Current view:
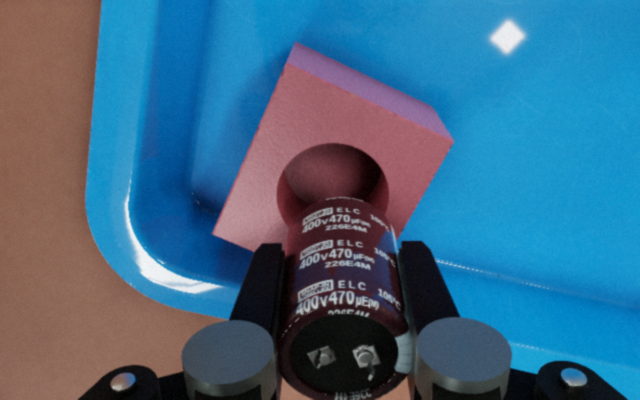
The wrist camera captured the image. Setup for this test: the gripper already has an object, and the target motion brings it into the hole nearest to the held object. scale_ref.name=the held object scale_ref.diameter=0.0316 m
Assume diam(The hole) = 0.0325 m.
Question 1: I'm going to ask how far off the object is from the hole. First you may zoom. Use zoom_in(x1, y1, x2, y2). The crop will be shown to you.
zoom_in(100, 10, 490, 400)
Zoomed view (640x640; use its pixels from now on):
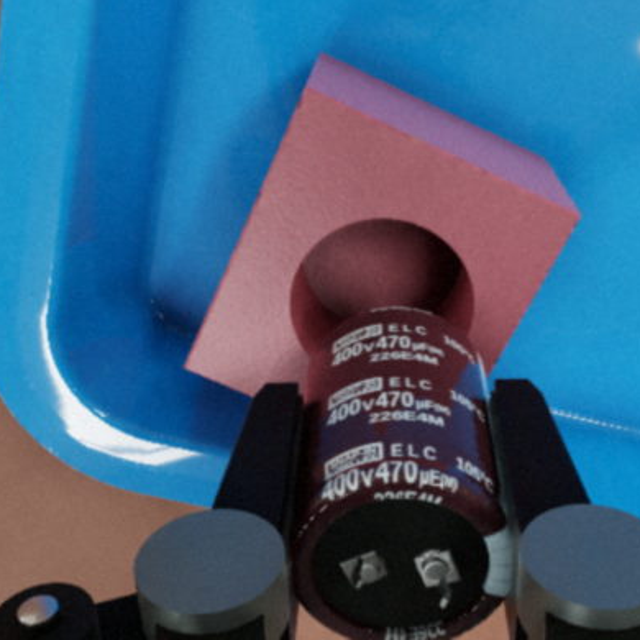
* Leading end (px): [395, 382]
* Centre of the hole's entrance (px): [381, 306]
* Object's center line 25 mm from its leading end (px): [398, 470]
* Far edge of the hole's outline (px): [382, 389]
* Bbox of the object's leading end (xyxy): [306, 304, 483, 453]
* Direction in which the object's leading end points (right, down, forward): [0.02, -0.48, 0.88]
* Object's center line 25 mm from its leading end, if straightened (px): [397, 456]
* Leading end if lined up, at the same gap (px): [381, 314]
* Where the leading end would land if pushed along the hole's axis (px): [395, 373]
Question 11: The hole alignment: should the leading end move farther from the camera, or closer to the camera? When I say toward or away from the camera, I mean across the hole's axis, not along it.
Closer
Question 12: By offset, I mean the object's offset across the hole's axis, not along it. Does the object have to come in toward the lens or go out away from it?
in
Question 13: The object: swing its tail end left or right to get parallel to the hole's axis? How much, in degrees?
0°
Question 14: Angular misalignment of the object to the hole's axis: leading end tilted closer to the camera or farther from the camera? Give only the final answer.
Closer
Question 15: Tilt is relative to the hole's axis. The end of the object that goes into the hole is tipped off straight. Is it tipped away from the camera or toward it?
toward
